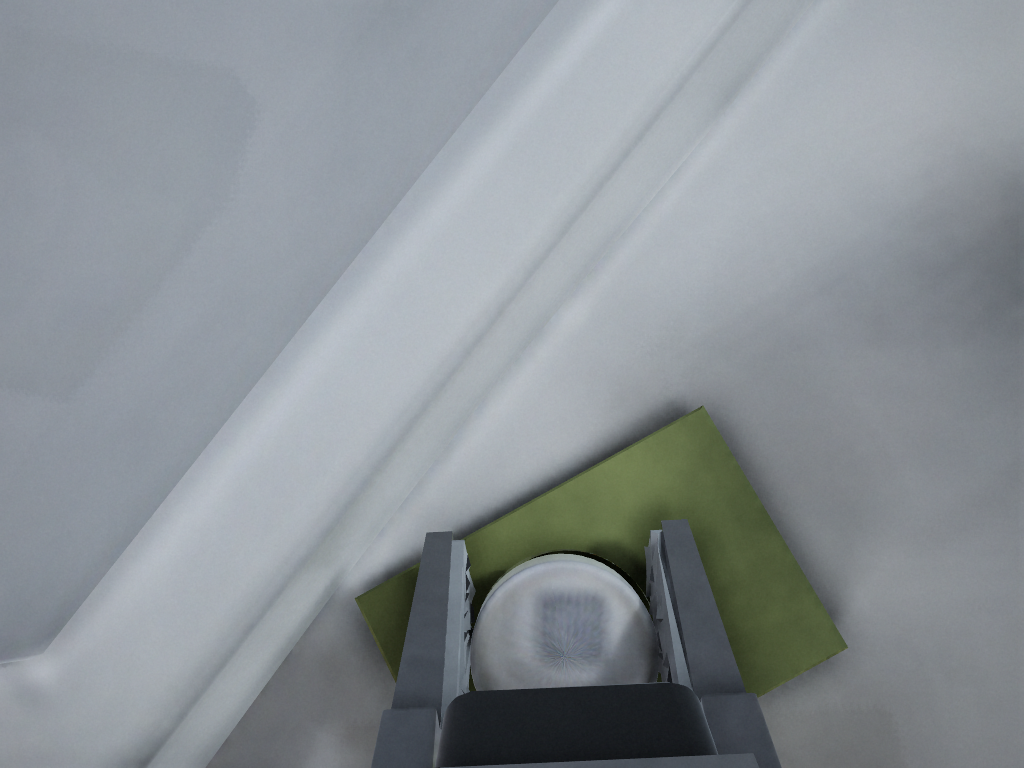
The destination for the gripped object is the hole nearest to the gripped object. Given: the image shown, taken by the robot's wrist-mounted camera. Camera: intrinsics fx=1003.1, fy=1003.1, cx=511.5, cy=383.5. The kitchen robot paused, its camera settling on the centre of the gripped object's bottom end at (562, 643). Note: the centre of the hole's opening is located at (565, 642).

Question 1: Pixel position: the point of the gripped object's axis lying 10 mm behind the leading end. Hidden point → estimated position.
(564, 652)
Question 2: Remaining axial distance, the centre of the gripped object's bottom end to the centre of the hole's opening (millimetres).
Can't tell exactly from nearly end-on: probably 3 to 23 mm. A side view would settle it.
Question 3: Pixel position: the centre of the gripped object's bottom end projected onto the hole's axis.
(563, 645)
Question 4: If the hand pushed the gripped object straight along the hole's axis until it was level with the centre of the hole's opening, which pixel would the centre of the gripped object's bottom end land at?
(565, 641)
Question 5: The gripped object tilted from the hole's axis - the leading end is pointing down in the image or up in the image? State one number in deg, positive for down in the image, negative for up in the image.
-5
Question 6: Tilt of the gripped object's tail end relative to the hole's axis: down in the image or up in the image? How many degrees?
Down, 5 deg
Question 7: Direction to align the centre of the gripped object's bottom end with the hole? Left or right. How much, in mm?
Right, 0.2 mm
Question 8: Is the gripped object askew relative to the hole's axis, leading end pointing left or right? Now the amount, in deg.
Left, 4 deg
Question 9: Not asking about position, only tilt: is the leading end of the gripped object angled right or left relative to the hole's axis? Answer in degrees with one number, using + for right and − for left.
-4
